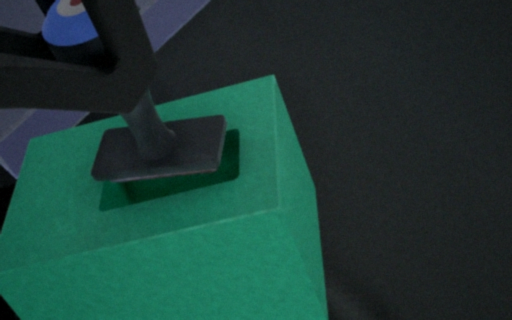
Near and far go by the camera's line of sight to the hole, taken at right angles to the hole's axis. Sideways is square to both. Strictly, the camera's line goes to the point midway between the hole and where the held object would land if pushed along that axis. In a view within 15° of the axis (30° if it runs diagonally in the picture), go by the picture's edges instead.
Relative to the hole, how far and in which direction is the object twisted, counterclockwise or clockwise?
It's twisted 9° clockwise.
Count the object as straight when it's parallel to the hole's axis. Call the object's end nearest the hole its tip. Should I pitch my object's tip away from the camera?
No.
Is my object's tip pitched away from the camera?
Yes.
